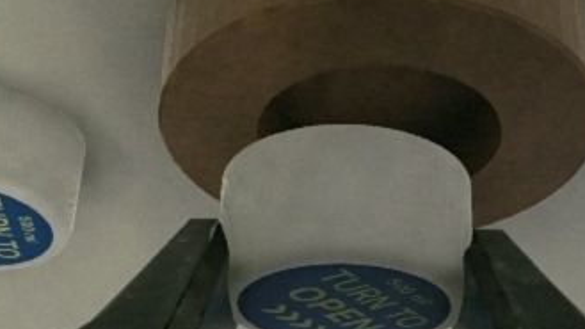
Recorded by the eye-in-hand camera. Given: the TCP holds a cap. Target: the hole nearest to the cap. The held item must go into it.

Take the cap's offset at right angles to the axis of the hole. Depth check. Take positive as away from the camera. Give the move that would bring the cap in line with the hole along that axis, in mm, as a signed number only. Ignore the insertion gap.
+2.3
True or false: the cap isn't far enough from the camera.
True
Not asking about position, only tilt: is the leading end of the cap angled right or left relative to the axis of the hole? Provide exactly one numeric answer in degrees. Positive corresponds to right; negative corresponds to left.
0
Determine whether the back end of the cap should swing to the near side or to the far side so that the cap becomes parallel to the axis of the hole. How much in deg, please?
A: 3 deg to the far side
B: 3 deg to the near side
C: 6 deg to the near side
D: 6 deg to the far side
B
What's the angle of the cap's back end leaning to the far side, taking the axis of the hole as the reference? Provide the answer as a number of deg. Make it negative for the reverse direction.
3
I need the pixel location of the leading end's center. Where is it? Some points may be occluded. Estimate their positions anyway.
(345, 187)
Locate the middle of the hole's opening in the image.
(378, 138)
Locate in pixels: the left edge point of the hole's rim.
(256, 137)
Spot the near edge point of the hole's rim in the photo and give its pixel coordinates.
(380, 64)
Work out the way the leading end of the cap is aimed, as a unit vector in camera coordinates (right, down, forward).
[0.03, -0.89, 0.46]
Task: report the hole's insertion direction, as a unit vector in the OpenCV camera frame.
[0.03, -0.86, 0.51]
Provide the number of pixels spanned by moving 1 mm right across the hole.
7.9
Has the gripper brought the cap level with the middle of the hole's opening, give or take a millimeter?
No
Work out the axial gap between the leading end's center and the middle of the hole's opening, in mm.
8.8 mm
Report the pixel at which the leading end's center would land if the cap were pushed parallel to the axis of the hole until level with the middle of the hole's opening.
(347, 127)
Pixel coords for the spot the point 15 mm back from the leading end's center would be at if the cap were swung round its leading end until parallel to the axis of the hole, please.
(343, 298)
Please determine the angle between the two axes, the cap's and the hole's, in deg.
3 deg
